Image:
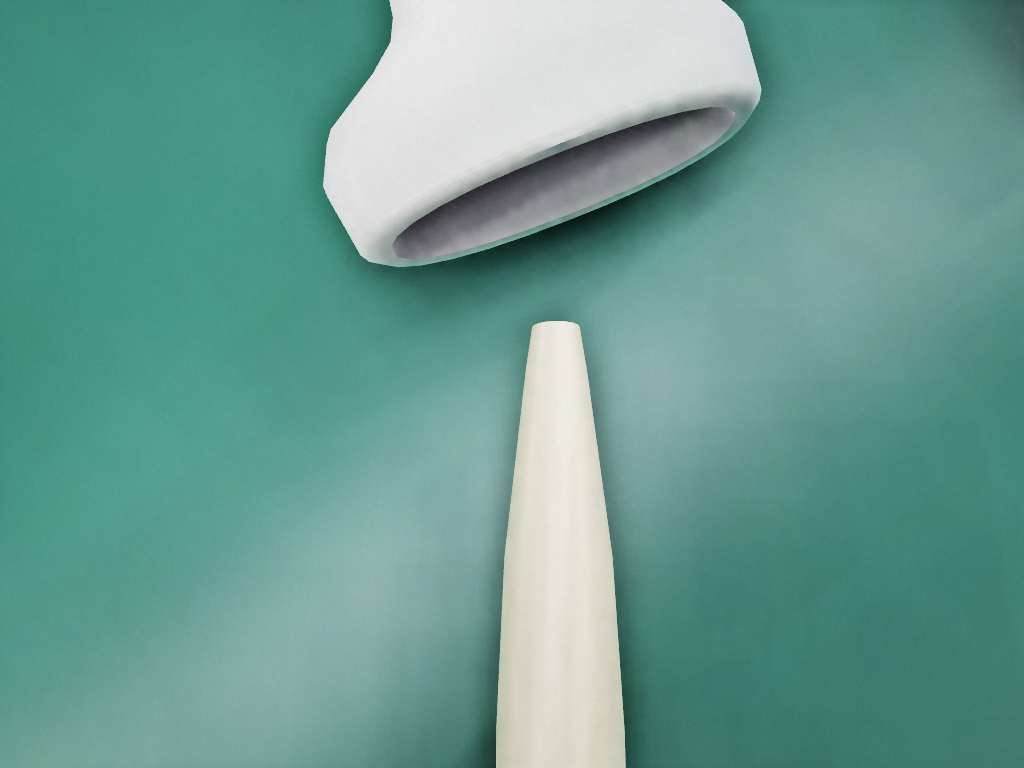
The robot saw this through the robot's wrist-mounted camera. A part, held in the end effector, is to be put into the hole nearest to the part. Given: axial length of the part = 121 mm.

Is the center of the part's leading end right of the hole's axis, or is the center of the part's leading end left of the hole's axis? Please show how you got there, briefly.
Leading end at (555, 327), hole at (562, 186)
Gap along the axis ≈ 8.2 mm
Pushed straight in, it lands at (506, 203)
Its miss has a component of 58.4 px left
Scale that way ≈ 16.7 px/mm
Offset = 58.4 / 16.7 = 3.5 mm
Answer: left
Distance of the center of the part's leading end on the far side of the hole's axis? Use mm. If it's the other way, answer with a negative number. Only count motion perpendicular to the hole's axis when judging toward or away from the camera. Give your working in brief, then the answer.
Leading end at (555, 327), hole at (562, 186)
Gap along the axis ≈ 8.2 mm
Pushed straight in, it lands at (506, 203)
Its miss has a component of 6.9 px closer to the camera
Scale that way ≈ 6.64 px/mm
Offset = 6.9 / 6.64 = 1.0 mm
Answer: -1.0
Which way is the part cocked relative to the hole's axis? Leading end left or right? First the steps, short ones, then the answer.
Leading end at (555, 327)
20 mm back along its center line: (559, 691)
If it were straight, that would be at (691, 667)
The difference has a component of 129.7 px left
At about 18.73 px/mm, that's 129.7 / 18.73 = 6.9 mm
Its rear end leans asin(6.9 / 20) = 20° that way, so its leading end points right
Answer: right
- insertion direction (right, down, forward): [-0.35, -0.92, 0.19]
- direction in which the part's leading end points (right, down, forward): [0.00, -0.98, 0.19]
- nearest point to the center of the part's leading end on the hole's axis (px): (613, 307)
